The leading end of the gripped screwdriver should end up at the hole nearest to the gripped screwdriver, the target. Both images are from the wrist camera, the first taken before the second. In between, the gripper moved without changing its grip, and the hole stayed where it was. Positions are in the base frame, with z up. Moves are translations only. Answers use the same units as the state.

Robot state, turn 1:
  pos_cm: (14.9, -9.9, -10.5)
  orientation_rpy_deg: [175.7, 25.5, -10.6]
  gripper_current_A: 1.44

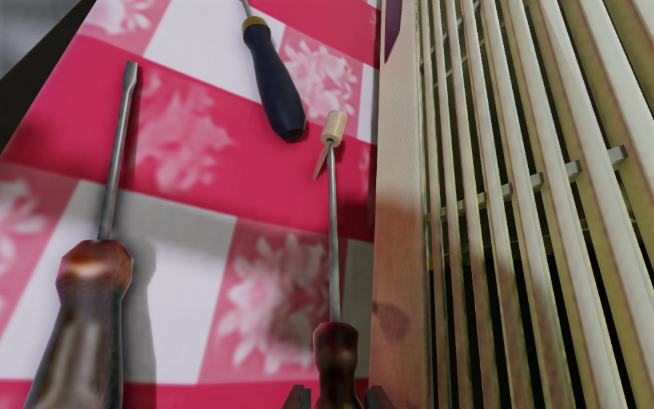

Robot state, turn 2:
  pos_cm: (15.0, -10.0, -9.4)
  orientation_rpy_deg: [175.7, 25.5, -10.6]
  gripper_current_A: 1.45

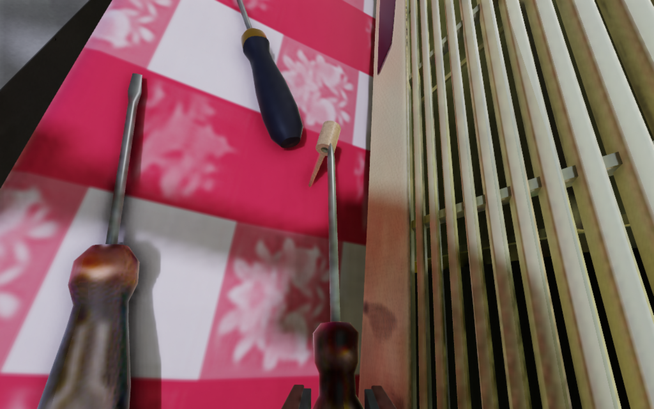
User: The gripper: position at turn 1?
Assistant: (14.9, -9.9, -10.5)
